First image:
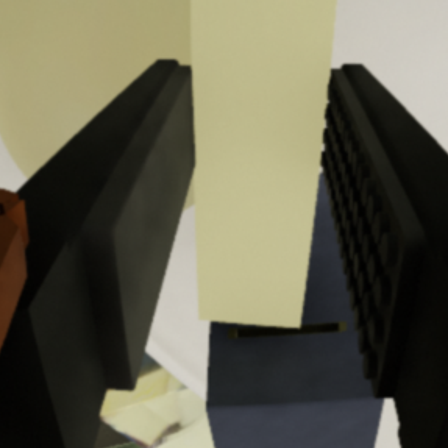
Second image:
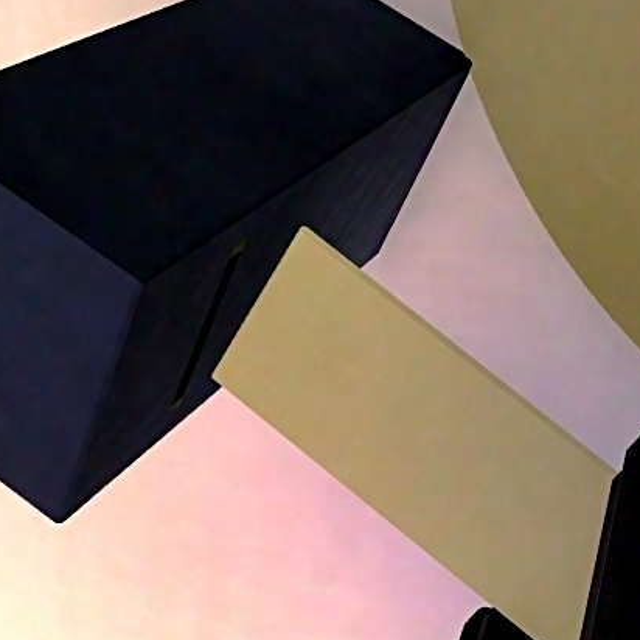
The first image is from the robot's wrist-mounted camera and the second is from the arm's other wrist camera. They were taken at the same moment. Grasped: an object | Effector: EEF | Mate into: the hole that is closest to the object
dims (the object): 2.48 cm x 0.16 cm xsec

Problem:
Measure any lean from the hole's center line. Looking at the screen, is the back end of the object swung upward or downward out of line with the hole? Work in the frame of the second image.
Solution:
downward
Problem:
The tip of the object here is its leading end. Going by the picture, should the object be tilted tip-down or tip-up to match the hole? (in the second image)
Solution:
tip-down
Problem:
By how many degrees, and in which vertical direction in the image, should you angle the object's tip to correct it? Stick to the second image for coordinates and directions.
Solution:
4° down
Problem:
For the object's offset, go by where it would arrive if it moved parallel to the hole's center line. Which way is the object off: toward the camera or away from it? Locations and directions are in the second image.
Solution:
Toward the camera, 7.0 mm.
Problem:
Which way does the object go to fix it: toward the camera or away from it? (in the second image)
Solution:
Away from the camera, 7.0 mm.
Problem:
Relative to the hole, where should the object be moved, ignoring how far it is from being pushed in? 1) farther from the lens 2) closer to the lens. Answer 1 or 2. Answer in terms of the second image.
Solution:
1
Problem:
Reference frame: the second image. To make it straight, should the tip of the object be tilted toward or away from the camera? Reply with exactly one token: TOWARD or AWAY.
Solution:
AWAY
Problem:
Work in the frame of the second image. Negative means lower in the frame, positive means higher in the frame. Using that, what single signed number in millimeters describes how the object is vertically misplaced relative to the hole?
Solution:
+6.4 mm
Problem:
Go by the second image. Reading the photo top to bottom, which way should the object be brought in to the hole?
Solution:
Toward the bottom
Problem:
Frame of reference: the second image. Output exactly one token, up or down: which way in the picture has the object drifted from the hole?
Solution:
up
